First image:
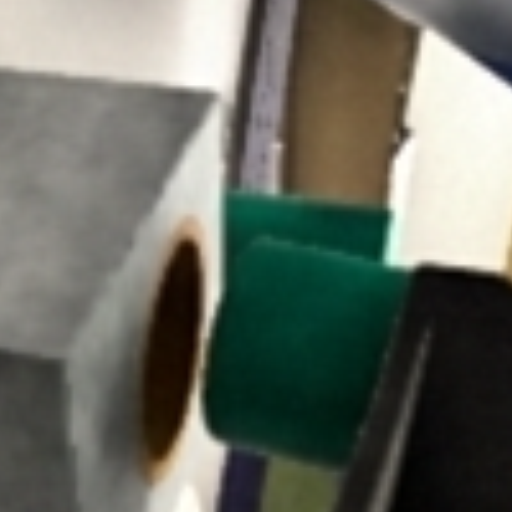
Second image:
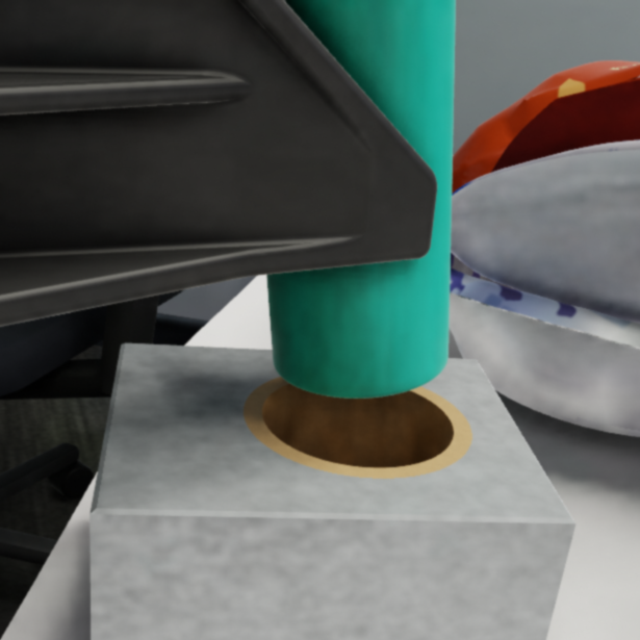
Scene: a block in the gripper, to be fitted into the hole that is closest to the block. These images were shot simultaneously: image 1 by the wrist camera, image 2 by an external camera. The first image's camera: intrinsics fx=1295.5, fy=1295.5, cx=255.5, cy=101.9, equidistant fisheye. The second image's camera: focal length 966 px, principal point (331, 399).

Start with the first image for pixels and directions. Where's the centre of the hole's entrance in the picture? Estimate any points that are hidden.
(175, 350)
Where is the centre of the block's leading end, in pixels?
(238, 339)
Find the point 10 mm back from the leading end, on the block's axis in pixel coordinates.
(307, 355)
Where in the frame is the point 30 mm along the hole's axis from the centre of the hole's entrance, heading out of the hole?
(385, 379)
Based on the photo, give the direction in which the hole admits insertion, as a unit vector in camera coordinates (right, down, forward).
[-0.98, -0.10, 0.19]
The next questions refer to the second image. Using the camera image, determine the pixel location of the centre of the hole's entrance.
(358, 418)
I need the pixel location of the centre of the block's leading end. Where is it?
(360, 360)
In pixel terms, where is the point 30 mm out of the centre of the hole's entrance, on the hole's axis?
(379, 250)
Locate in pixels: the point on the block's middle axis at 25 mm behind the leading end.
(356, 217)
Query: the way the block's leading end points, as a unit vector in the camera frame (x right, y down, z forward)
[0.04, 0.88, 0.47]
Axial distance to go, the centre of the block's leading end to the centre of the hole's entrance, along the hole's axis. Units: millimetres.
9.3 mm
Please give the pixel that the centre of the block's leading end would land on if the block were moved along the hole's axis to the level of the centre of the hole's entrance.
(354, 408)
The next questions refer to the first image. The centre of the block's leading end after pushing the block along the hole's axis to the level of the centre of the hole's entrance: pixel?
(174, 330)
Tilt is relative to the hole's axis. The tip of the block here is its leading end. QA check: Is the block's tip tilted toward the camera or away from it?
The tip is tilted 6° away from the camera.
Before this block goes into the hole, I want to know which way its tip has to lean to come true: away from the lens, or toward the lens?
Toward the lens
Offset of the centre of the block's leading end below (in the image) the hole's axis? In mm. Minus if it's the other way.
-2.8
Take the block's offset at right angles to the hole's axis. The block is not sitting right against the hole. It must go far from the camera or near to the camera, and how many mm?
Far from the camera, by 2.3 mm.
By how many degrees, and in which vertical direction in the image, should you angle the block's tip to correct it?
5° down
